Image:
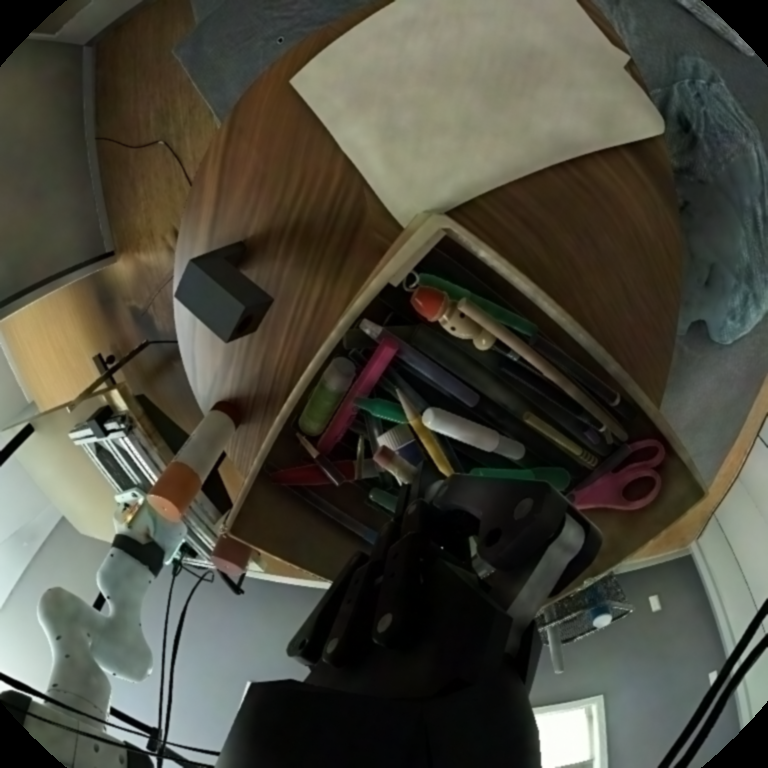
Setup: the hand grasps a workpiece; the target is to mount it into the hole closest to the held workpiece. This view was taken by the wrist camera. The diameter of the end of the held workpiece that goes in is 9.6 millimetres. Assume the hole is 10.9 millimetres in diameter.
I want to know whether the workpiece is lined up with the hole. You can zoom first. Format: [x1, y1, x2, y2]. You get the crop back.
[180, 280, 450, 550]
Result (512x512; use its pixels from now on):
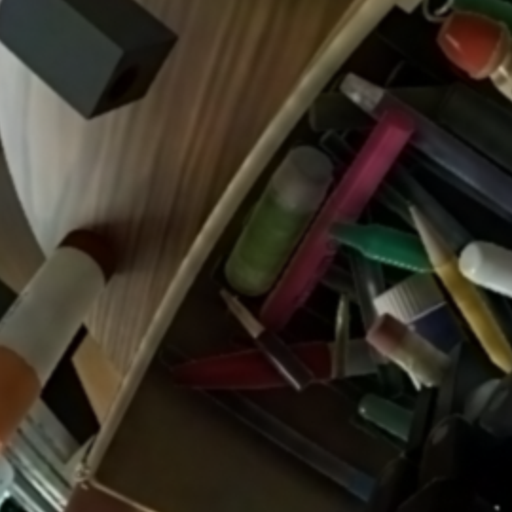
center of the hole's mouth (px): (122, 84)
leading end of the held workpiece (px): (375, 325)
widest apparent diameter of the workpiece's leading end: 35 px
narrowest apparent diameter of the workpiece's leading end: 7 px
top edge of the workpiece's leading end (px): (386, 311)
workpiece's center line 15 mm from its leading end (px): (421, 359)
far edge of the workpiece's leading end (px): (373, 322)
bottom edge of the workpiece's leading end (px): (365, 339)
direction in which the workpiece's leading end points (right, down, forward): [-0.78, -0.62, -0.09]
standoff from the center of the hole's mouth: 89.3 mm
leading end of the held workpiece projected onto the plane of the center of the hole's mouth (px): (107, 107)
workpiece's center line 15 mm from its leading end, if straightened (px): (421, 359)
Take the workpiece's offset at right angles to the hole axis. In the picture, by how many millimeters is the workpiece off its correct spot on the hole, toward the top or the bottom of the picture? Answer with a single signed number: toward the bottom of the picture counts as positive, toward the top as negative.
+7.0 mm
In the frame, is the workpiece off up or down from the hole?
down
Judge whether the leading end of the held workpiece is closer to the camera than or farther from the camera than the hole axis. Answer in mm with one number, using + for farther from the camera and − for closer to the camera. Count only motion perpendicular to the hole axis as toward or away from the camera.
2.2
